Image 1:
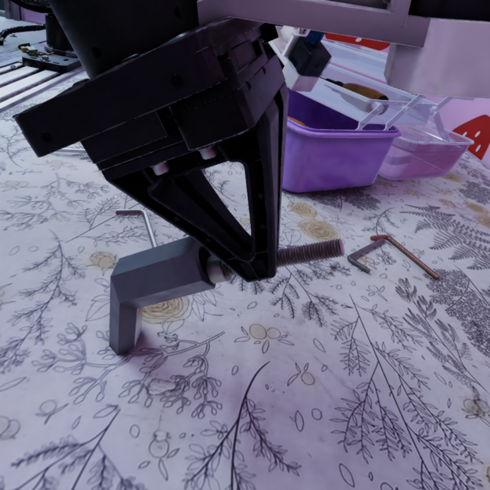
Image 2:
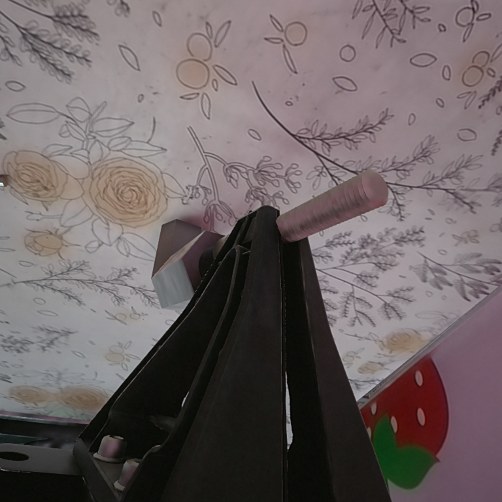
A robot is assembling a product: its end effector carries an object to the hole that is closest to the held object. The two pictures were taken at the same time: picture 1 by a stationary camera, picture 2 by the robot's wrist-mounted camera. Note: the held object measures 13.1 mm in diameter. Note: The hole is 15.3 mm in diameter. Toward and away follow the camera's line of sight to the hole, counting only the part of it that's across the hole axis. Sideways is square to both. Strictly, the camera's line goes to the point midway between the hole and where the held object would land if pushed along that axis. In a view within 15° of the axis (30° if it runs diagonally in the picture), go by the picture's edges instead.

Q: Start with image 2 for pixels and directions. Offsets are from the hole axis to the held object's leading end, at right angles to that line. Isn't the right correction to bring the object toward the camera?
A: Yes
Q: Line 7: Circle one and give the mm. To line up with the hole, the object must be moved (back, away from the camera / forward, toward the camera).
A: Forward, toward the camera, 4 mm
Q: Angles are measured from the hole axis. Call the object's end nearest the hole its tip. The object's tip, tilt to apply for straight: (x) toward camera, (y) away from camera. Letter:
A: y
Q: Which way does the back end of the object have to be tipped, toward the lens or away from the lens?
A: Toward the lens
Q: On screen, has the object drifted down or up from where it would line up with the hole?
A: Up
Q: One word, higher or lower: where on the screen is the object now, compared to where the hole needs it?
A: higher
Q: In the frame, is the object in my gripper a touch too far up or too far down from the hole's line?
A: up
